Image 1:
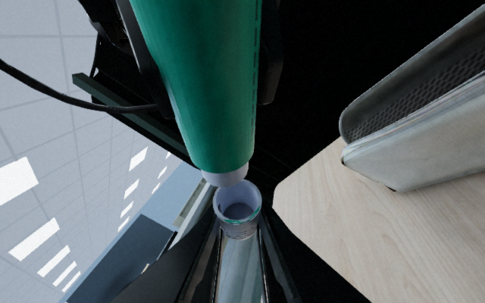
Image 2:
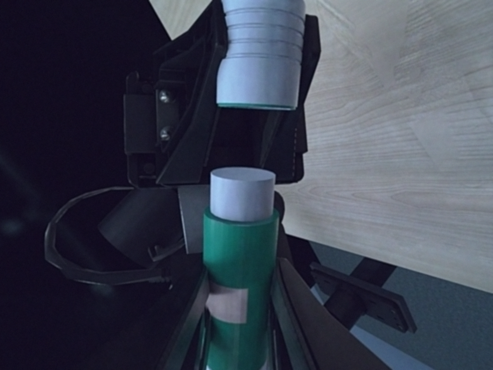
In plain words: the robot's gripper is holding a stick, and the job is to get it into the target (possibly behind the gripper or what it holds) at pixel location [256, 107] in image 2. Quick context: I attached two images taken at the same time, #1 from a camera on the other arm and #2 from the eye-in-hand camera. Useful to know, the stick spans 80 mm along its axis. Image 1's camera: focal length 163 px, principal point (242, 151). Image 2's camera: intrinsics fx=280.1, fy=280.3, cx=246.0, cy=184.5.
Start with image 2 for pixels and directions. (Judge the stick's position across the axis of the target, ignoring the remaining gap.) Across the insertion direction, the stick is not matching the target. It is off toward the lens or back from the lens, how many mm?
Toward the lens, 5.9 mm.
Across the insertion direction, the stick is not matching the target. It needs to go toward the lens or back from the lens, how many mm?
Back from the lens, 5.9 mm.
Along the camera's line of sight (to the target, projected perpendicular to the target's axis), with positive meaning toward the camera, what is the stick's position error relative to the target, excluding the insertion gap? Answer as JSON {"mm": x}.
{"mm": 5.9}
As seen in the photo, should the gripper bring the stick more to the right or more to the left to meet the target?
It should bring it more to the right.
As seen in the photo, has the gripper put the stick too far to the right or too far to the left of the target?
It has put it too far to the left.
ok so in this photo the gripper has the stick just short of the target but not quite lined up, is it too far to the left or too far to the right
too far to the left
